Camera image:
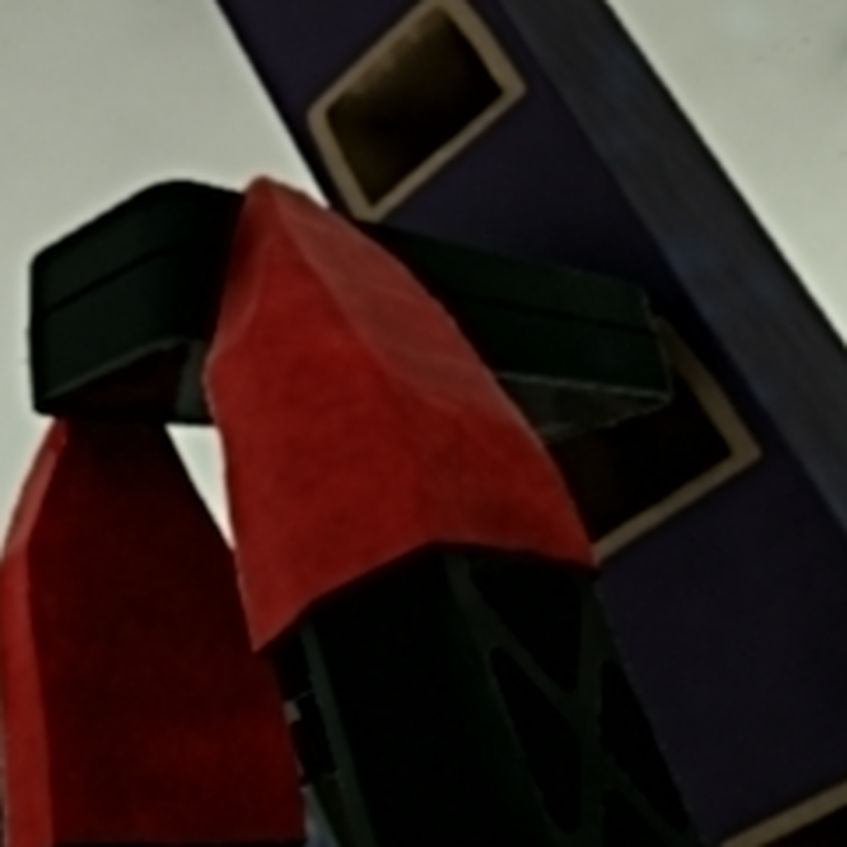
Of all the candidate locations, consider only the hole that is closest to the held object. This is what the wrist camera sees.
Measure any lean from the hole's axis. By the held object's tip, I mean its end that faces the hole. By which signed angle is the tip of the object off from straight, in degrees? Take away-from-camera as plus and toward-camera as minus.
-6°
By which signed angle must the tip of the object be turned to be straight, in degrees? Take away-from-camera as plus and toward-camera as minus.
+6°
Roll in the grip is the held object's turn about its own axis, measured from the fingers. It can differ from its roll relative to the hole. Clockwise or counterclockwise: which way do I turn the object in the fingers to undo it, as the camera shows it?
counterclockwise
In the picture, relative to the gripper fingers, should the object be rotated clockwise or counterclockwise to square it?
It should be rotated counterclockwise.
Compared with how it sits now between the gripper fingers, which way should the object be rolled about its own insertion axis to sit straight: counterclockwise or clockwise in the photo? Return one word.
counterclockwise
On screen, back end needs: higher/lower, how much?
Lower, 7°
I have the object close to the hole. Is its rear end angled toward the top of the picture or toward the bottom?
Top
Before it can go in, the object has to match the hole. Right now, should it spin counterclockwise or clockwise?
counterclockwise
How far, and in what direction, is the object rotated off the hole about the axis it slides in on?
16 degrees clockwise
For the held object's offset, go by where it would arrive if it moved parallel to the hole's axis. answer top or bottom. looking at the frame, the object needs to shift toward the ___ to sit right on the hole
bottom
